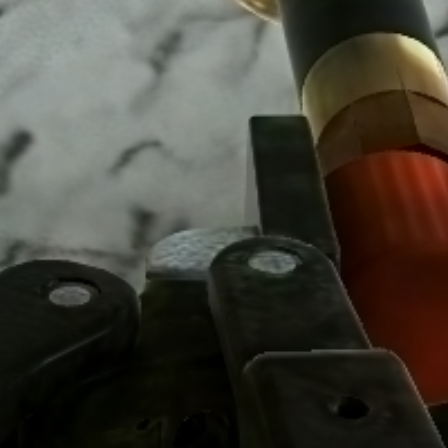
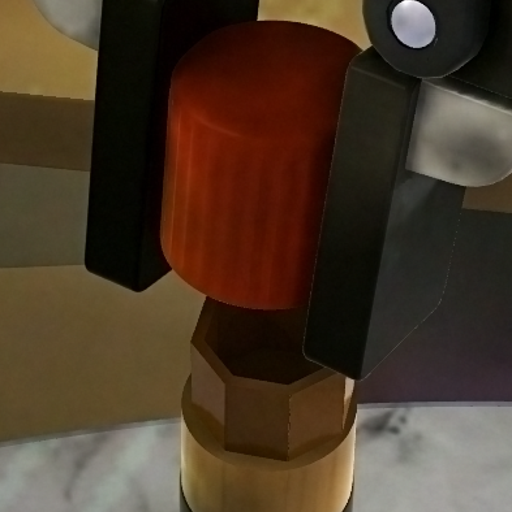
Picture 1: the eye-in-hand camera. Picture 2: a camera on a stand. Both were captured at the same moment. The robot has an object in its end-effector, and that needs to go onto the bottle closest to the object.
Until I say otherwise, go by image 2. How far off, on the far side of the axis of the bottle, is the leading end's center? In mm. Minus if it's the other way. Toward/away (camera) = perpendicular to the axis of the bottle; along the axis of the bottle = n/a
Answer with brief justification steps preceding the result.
Image 2: leading end at (263, 238), bottle at (274, 330)
Image 1: leading end at (391, 229), bottle at (405, 202)
Let g be the gap along the axis, d the offset away from image 2's camera, and s the offset to the right in image 2
s ≈ -1.5 mm
In image 2 it looks 10.1 mm out along the axis: 0.67 g + 0.74 d = 10.1
In image 1 it looks 2.7 mm out along the axis: 0.65 g - 0.74 d - 0.16 s = 2.7
Solving: g = 9.5 mm, d = 5.0 mm
Answer: 5.0

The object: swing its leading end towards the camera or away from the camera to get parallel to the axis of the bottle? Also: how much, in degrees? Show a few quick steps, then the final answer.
If it were straight, the object would be seen about 45° from end-on
It's seen about 49° from end-on
Its rear end leans 49 - 45 = 4° away from the camera, so its leading end points towards the camera
Answer: away, 4 deg

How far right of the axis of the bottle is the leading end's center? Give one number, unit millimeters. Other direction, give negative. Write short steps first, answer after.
Leading end at (263, 238), bottle at (274, 330)
Gap along the axis ≈ 9.5 mm
Pushed straight on, it lands at (262, 297)
Its miss has a component of 13.1 px left
Scale that way ≈ 8.89 px/mm
Offset = 13.1 / 8.89 = 1.5 mm
Answer: -1.5

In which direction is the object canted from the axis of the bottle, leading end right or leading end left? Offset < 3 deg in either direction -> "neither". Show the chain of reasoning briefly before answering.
Leading end at (263, 238)
20 mm back along its center line: (272, 92)
If it were straight, that would be at (266, 101)
The difference has a component of 5.2 px right
At about 9.75 px/mm, that's 5.2 / 9.75 = 0.5 mm
Its rear end leans asin(0.5 / 20) = 1° that way, so its leading end points left
Answer: neither
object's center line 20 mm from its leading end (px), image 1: (421, 337)
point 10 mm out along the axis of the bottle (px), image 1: (420, 254)
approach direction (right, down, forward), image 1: [-0.06, -0.59, 0.81]
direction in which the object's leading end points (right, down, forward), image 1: [-0.04, -0.53, 0.85]
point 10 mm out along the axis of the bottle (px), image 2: (276, 268)
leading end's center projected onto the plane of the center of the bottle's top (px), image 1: (379, 180)

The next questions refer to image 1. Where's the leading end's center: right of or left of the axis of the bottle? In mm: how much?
left, 2.5 mm

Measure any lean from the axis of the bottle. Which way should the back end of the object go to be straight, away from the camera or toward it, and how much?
Away from the camera, 4 degrees.

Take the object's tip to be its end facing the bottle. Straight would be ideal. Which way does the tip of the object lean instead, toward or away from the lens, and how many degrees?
Away from the lens, 4°
